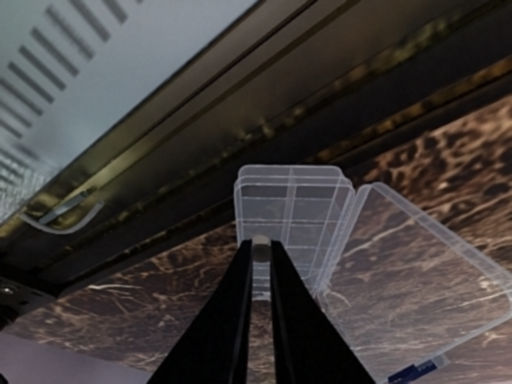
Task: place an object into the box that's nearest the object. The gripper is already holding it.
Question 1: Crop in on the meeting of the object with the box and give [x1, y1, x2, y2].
[210, 170, 310, 270]
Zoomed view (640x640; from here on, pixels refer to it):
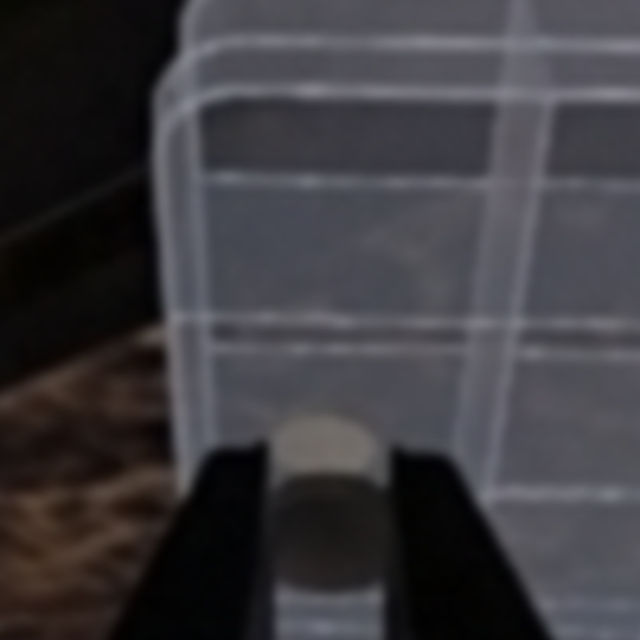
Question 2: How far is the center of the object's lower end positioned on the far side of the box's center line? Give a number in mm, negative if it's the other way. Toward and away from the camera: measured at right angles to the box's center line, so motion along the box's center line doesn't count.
-8
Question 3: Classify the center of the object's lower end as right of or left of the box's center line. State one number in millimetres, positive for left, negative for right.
+1
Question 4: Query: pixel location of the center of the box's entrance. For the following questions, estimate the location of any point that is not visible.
(338, 411)
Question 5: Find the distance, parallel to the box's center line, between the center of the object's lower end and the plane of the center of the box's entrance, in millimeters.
17 mm
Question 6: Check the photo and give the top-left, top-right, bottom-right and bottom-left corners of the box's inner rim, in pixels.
(174, 319), (509, 326), (483, 493), (187, 487)
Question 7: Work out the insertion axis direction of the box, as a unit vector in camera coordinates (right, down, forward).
[0.02, -0.61, 0.79]
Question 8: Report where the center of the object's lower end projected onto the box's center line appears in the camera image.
(339, 570)
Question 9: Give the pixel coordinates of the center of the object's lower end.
(329, 509)
